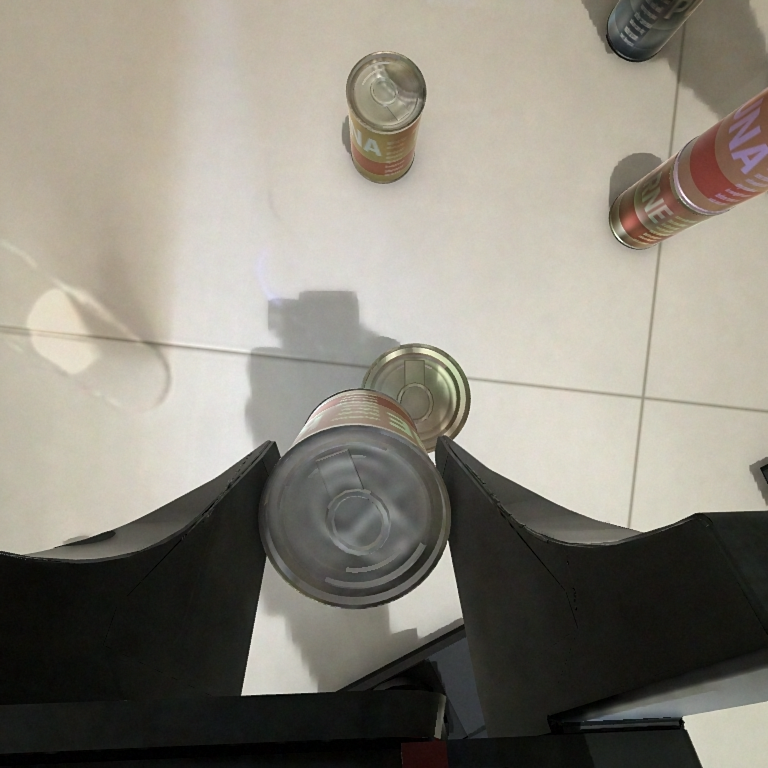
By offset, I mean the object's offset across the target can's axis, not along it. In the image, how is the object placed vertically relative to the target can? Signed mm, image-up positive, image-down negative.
-21 mm
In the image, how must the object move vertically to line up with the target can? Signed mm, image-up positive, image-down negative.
+21 mm
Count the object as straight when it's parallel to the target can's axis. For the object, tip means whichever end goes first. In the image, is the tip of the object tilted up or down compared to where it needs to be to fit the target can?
up
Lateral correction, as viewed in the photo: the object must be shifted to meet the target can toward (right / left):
Right
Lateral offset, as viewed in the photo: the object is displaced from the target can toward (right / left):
Left
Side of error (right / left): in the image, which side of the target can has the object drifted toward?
Left
